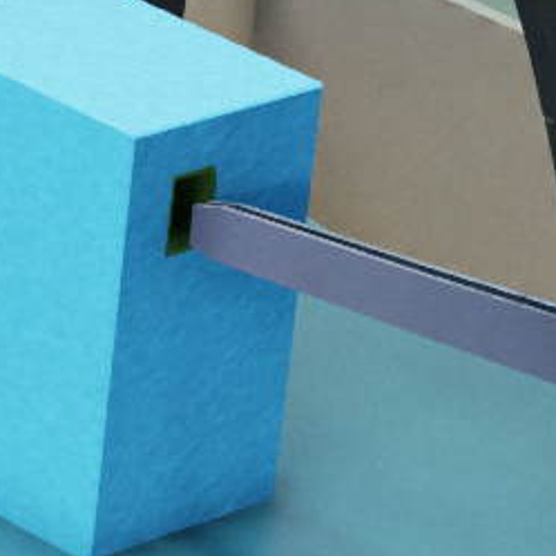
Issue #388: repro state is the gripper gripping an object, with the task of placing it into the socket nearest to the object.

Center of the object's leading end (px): (202, 222)
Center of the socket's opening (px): (191, 210)
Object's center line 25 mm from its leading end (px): (351, 276)
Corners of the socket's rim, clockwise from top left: (175, 180), (215, 169), (207, 240), (167, 252)
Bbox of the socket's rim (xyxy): [167, 169, 215, 252]
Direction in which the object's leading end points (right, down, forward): [-0.74, -0.29, 0.60]
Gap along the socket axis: 2 mm
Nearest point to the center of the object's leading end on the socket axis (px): (205, 217)
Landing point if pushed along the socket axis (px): (188, 215)

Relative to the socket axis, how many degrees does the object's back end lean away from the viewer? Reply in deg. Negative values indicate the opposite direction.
-1

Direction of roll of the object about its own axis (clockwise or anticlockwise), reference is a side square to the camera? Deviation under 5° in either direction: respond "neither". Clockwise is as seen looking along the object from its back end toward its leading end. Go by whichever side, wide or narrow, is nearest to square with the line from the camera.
Anticlockwise

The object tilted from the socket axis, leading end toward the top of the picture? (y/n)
No

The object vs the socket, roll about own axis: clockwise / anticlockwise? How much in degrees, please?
4° clockwise
